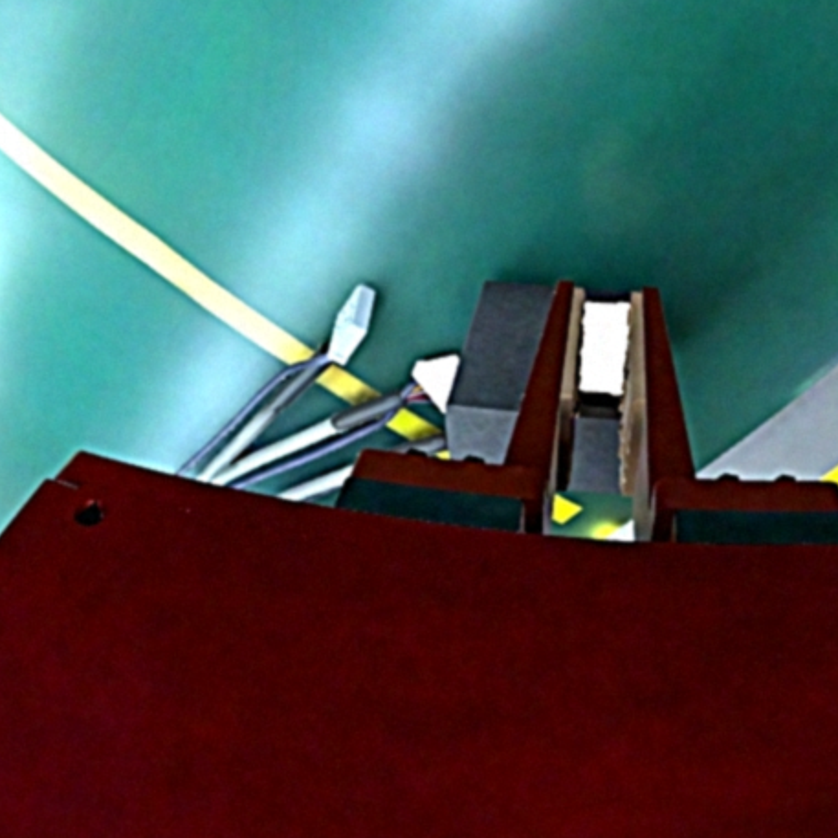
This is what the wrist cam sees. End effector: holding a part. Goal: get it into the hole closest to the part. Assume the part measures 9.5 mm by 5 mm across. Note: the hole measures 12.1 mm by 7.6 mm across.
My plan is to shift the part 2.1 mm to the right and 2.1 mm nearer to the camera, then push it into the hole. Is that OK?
Not yet. Swing the part's rear end 4° nearer to the camera, pivoting on its leading end. Then make that move, and push it straight in.

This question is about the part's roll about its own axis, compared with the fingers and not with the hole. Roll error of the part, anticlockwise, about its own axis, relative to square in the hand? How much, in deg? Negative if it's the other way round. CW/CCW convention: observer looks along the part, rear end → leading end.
+1
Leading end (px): [600, 386]
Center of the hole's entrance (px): [609, 395]
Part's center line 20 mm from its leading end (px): [606, 309]
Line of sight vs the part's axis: 54°
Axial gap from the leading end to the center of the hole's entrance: 0.7 mm
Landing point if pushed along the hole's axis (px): [600, 389]
